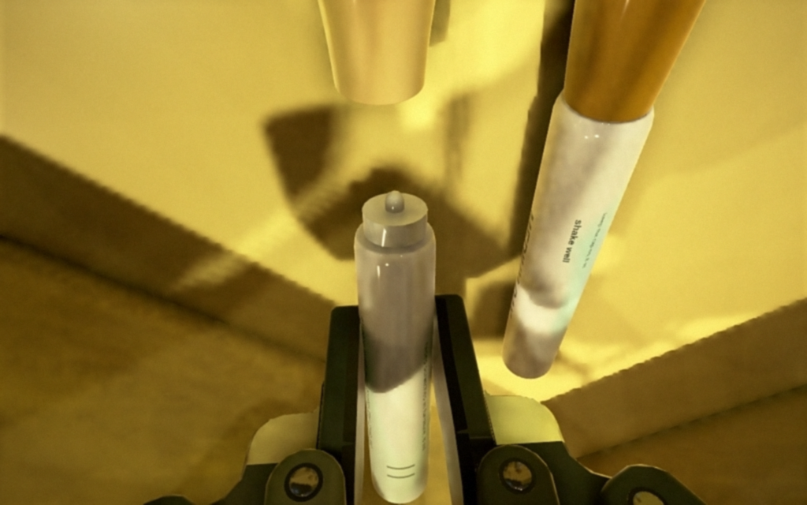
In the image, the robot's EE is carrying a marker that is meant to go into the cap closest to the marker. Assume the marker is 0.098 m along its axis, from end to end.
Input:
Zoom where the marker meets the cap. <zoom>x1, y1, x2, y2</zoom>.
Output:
<zoom>180, 0, 570, 390</zoom>
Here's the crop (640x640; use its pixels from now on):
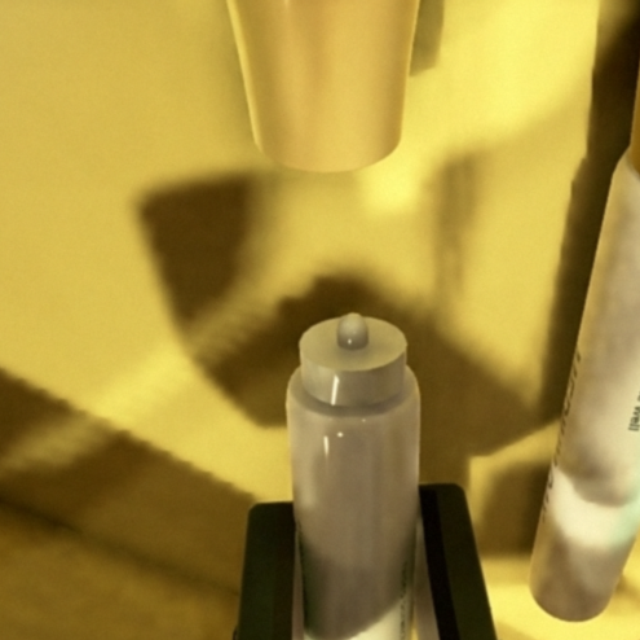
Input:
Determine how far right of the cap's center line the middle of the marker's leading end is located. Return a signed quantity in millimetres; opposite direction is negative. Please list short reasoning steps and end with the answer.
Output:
Leading end at (352,314), cap at (328,134)
Gap along the axis ≈ 18.8 mm
Pushed straight in, it lands at (350,163)
Its miss has a component of 21.5 px right
Scale that way ≈ 10.36 px/mm
Offset = 21.5 / 10.36 = 2.1 mm
Answer: 2.1
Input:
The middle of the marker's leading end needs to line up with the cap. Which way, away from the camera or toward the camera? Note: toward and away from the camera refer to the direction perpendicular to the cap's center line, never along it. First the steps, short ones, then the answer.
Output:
Leading end at (352,314), cap at (328,134)
Gap along the axis ≈ 18.8 mm
Pushed straight in, it lands at (350,163)
Its miss has a component of 29.3 px toward the camera
Scale that way ≈ 5.4 px/mm
Offset = 29.3 / 5.4 = 5.4 mm
Answer: Away
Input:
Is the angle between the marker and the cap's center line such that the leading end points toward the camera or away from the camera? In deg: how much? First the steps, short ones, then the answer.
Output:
Leading end at (352,314)
50 mm back along its center line: (358,609)
If it were straight, that would be at (354,549)
The difference has a component of 63.9 px toward the camera
At about 5.71 px/mm, that's 63.9 / 5.71 = 11.2 mm
Its tail end leans asin(11.2 / 50) = 13° that way, so its leading end points away from the camera
Answer: 13° away
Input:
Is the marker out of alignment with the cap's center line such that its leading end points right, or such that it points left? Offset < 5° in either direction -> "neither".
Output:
neither
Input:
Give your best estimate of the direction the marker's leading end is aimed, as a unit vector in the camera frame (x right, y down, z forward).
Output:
[-0.01, -0.81, -0.58]
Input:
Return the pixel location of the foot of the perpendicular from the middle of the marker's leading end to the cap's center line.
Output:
(333,284)
